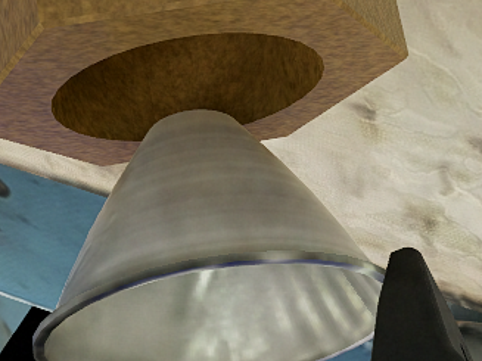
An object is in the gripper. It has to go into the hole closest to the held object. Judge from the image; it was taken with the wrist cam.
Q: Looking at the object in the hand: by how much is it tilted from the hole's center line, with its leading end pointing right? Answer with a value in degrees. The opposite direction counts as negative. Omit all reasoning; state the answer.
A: 1
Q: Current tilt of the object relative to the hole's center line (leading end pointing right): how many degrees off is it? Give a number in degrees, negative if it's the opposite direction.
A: 1
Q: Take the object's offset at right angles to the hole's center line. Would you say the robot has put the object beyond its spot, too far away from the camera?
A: Yes
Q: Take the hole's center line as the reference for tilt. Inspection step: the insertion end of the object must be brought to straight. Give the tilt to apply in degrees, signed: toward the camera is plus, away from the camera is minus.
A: 12°
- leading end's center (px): (193, 134)
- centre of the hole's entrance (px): (189, 93)
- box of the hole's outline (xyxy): [51, 33, 324, 141]
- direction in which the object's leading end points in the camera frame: [-0.16, -0.90, 0.41]
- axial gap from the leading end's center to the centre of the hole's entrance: 2.3 mm
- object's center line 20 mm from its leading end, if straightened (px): (216, 267)
